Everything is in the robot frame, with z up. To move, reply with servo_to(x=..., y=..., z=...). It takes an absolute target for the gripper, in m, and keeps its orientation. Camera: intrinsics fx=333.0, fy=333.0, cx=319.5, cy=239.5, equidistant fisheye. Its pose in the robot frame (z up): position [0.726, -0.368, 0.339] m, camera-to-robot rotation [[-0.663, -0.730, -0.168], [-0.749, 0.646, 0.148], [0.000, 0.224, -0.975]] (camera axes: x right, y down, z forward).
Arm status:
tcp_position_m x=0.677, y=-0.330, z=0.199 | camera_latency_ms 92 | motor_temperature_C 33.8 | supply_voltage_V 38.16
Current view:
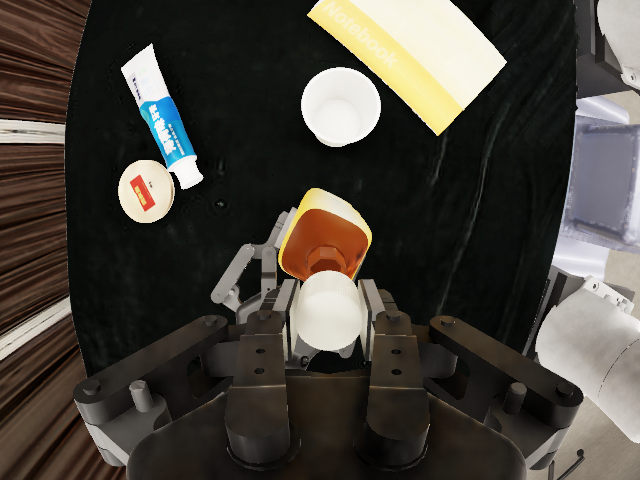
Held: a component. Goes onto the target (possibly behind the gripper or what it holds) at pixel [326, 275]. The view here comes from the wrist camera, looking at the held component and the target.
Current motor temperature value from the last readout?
33.8 C
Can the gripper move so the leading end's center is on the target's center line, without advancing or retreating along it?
servo_to(x=0.680, y=-0.332, z=0.199)
